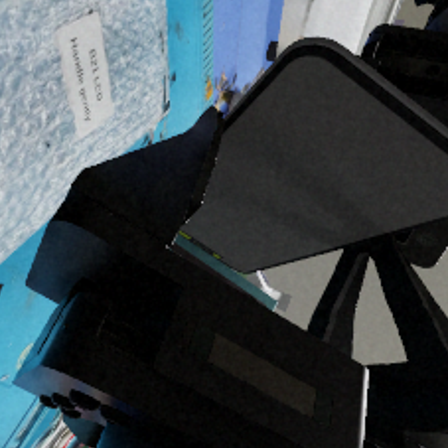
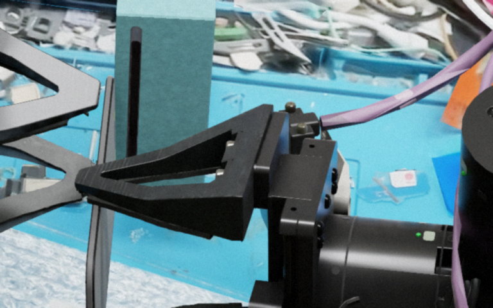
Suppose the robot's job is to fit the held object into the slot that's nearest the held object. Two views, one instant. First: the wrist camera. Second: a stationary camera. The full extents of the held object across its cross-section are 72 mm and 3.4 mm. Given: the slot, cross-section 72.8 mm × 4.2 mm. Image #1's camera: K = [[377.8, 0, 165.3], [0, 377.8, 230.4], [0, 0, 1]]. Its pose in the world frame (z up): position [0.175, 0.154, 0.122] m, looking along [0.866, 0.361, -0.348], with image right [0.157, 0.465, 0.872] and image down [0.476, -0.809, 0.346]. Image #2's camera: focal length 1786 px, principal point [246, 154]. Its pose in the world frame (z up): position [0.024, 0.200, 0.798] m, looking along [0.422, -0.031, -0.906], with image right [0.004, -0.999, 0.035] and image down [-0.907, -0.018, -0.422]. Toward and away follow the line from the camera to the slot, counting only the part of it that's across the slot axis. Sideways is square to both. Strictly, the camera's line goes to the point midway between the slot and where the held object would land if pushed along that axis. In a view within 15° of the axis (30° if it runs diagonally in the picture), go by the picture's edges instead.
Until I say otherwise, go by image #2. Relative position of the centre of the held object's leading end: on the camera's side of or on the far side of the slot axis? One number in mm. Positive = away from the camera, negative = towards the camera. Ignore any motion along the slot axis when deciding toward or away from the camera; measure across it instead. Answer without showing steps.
14

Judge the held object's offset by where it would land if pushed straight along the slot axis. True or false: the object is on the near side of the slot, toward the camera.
False

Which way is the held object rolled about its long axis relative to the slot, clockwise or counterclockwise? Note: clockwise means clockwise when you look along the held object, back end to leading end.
Counterclockwise

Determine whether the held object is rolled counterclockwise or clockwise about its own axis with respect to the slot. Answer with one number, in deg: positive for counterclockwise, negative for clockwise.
2

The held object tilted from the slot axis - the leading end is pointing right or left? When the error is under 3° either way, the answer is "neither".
neither

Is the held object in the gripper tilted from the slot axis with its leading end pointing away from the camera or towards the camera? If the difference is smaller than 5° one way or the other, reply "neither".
neither
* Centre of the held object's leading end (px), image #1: [195, 242]
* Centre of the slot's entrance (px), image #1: [206, 268]
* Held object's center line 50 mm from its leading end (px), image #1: [235, 220]
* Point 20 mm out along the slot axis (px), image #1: [221, 263]
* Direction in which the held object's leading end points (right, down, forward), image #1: [-0.31, 0.24, 0.92]
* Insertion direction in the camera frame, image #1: [-0.29, 0.24, 0.92]
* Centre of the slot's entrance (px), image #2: [133, 109]
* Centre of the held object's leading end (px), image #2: [111, 134]
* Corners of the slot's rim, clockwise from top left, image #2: [131, 40], [140, 41], [135, 174], [126, 174]
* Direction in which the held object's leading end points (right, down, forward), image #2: [-0.01, -0.57, 0.82]
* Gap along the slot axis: 0 mm
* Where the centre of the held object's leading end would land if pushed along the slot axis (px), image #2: [111, 133]
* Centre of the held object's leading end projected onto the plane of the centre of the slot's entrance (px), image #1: [194, 243]

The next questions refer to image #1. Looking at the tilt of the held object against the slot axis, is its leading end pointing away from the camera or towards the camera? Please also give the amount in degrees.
Towards, 1°

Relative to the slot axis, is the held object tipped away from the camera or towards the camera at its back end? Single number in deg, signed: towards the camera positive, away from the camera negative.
-1
